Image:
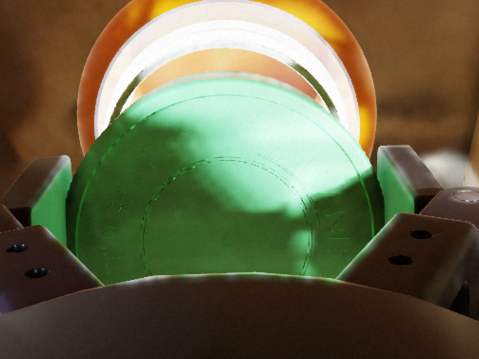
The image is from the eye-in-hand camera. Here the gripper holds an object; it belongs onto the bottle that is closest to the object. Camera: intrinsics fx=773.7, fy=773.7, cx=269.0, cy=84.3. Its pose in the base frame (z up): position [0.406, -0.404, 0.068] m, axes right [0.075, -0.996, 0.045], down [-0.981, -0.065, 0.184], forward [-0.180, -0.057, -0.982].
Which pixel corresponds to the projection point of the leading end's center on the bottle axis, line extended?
(225, 174)

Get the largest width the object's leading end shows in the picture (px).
290

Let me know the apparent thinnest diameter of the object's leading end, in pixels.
278

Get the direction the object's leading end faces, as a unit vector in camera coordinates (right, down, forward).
[-0.06, -0.14, 0.99]

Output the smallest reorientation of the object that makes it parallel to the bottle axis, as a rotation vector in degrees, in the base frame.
[-1, -3, 0]

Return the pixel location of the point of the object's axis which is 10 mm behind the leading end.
(226, 227)

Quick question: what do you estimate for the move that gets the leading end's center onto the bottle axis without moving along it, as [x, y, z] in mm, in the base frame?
[9.8, 0.6, 0.0]

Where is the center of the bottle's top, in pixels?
(226, 161)

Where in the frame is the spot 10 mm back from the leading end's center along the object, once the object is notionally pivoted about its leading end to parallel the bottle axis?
(225, 229)

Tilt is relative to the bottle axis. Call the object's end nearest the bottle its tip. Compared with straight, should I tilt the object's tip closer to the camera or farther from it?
Closer to the camera.

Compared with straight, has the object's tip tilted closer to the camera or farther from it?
Farther from the camera.

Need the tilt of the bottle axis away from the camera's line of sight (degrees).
16

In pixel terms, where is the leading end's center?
(225, 214)

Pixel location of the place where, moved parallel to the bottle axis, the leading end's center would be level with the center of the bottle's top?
(226, 199)

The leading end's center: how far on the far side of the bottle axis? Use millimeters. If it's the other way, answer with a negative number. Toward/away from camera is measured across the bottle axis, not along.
10

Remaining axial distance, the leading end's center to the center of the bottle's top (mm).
11 mm
